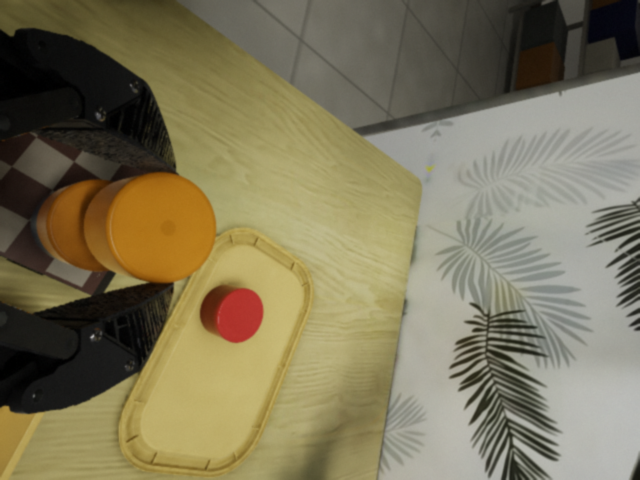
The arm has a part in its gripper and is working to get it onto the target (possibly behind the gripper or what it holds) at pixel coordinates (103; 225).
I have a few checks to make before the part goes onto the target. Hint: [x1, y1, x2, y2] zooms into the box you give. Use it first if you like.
[0, 100, 270, 370]
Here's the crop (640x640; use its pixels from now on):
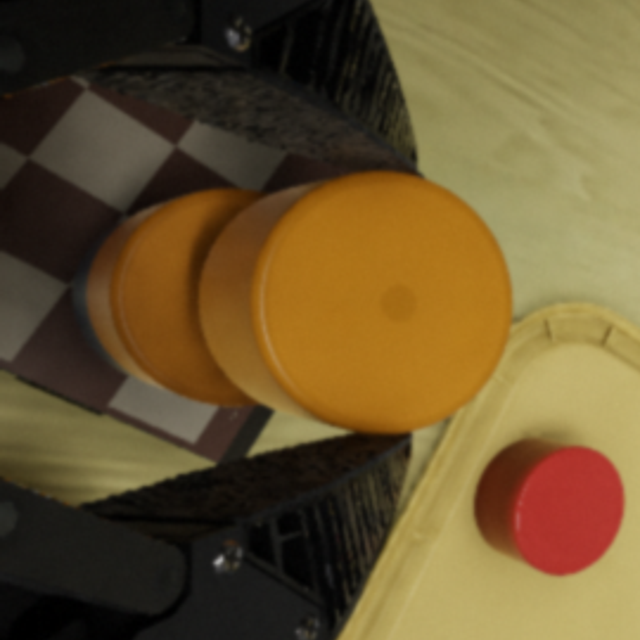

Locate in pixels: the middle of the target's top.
(245, 298)

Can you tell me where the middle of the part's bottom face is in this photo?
(329, 302)

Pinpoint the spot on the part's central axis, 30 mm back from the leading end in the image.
(384, 303)

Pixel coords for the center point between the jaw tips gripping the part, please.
(403, 304)

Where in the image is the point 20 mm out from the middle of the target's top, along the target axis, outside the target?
(270, 298)

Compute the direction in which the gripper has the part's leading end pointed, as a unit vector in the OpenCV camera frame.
[-0.72, -0.03, 0.69]

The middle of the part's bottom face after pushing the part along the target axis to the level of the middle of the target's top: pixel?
(290, 301)

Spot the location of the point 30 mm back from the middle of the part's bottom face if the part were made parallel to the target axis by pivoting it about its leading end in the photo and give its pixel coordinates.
(380, 304)

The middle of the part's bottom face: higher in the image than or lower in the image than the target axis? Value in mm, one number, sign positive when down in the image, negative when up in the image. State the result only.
0

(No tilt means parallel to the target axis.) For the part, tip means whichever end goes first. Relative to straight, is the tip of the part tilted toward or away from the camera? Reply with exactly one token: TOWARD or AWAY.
TOWARD

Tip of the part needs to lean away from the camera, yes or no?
Yes

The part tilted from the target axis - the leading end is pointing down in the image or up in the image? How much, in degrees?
0 degrees

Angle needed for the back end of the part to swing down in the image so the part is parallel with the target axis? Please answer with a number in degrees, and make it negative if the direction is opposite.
0

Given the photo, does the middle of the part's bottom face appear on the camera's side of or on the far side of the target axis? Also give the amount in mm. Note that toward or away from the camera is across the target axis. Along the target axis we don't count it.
far side, 10 mm

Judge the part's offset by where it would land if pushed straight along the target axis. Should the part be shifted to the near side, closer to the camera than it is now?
Yes

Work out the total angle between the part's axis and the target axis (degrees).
2 degrees
